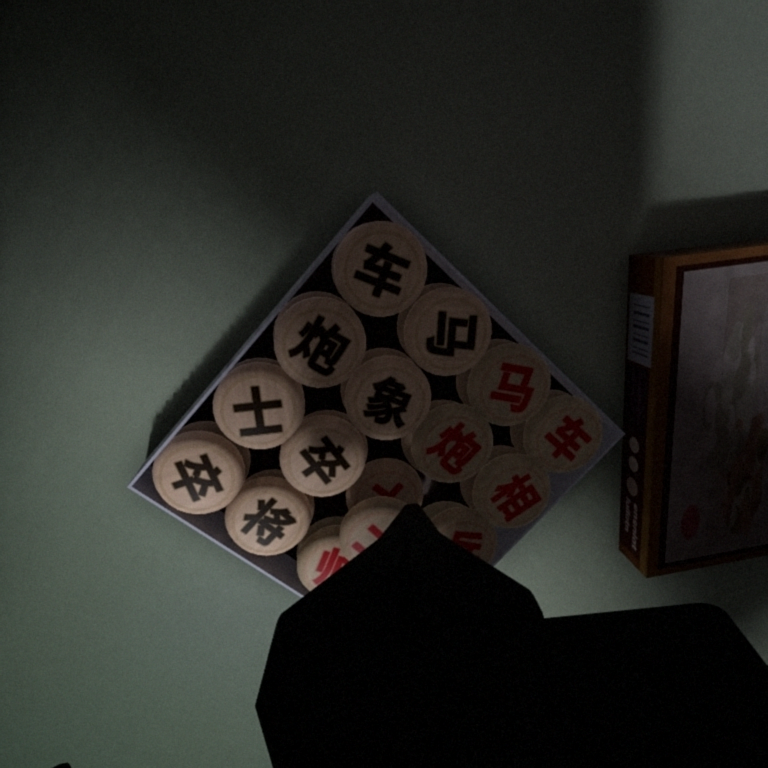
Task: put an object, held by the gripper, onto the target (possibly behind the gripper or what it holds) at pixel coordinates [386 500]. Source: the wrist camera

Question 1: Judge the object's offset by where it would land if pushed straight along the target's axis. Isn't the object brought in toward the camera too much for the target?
No
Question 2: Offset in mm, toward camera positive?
-5 mm
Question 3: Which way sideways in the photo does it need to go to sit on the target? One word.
right
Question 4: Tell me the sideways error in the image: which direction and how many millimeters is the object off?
Left, 4 mm
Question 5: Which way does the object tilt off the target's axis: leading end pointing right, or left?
Right
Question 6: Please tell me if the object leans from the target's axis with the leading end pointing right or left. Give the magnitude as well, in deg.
Right, 5 degrees
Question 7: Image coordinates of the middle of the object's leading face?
(381, 528)
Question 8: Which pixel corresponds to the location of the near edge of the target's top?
(377, 468)
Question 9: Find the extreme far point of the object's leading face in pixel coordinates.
(390, 560)
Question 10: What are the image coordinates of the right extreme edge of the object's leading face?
(419, 519)
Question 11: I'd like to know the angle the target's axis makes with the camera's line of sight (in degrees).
30 degrees
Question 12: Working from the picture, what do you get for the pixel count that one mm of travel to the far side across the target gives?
2.6
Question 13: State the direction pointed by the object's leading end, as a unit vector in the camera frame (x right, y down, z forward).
[-0.05, -0.30, 0.95]
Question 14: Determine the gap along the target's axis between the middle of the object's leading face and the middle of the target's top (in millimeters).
8 mm
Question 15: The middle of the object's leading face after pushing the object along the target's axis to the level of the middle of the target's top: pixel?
(377, 515)
